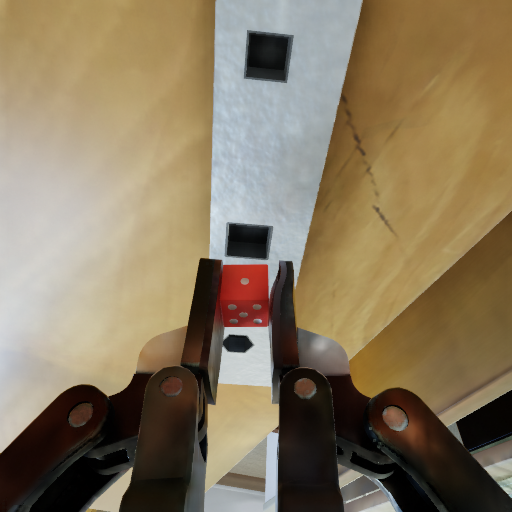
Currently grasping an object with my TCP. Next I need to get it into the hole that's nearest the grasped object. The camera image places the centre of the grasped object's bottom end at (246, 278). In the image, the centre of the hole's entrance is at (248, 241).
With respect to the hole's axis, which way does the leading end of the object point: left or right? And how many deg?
left, 1 degree
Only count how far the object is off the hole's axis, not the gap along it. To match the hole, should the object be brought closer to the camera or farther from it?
Farther
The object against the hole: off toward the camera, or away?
toward the camera
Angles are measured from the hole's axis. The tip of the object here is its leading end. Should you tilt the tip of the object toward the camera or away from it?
away
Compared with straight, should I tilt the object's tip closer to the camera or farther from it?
Farther from the camera.
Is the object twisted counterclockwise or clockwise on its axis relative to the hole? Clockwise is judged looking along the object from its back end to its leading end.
counterclockwise
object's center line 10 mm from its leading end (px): (245, 303)
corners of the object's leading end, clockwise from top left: (222, 263), (268, 263), (268, 292), (225, 292)
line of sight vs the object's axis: 50 degrees
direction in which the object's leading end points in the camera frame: [0.01, -0.72, 0.69]
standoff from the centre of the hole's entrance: 21.9 mm
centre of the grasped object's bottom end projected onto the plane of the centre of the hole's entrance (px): (248, 235)
